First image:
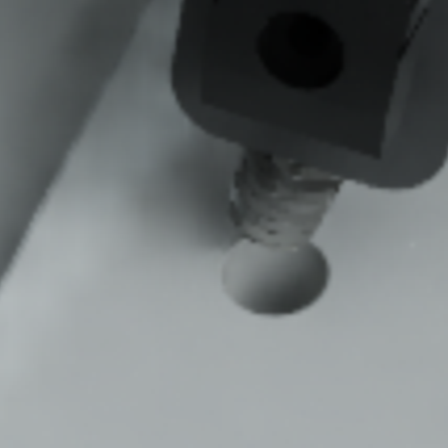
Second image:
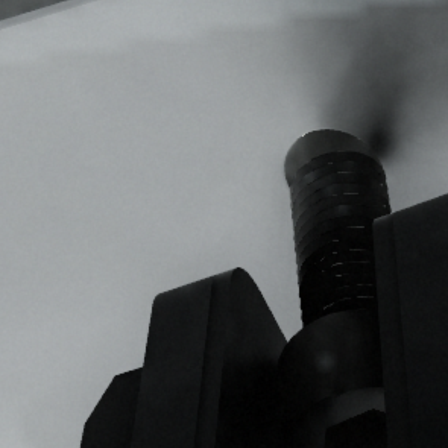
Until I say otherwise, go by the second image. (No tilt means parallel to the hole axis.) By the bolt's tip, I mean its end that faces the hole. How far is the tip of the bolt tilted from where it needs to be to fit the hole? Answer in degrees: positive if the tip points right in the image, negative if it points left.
-23°
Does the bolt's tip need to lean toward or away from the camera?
It needs to lean away from the camera.
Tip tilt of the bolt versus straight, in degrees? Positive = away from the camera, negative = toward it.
-3°
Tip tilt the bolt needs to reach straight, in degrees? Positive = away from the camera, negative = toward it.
+3°
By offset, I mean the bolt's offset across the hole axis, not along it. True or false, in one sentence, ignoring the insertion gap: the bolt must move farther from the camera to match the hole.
True, it must move farther from the camera.
